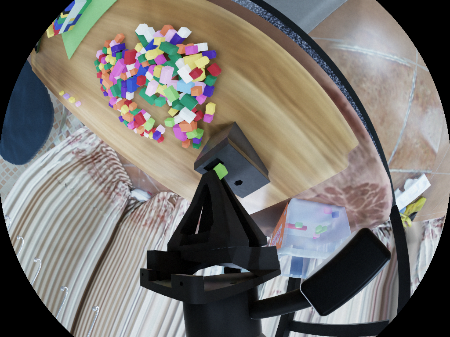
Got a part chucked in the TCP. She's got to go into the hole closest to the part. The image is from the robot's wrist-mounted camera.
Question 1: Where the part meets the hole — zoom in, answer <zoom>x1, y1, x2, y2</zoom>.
<zoom>170, 110, 270, 210</zoom>
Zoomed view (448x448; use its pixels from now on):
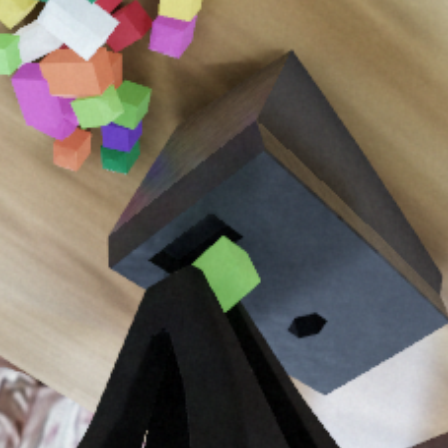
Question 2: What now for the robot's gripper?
Swing the part's back end 9° to the left and 4° away from the viewer, pivoting on its leading end. Shift the part 2.0 mm to the left. Then guide it straight in.
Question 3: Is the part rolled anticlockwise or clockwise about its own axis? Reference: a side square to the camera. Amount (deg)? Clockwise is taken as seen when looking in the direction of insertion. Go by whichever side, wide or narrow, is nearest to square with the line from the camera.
Anticlockwise, 26°
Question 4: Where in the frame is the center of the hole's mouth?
[195, 248]
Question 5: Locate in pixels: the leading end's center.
[208, 268]
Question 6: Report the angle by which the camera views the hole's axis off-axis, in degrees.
45°
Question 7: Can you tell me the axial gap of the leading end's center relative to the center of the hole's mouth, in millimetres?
6.8 mm
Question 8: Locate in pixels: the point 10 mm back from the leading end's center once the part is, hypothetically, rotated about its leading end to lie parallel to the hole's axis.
[214, 303]
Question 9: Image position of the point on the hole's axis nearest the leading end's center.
[199, 270]
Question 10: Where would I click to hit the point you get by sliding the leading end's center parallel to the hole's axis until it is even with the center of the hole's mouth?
[204, 246]
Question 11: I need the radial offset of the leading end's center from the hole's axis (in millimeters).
2.0 mm
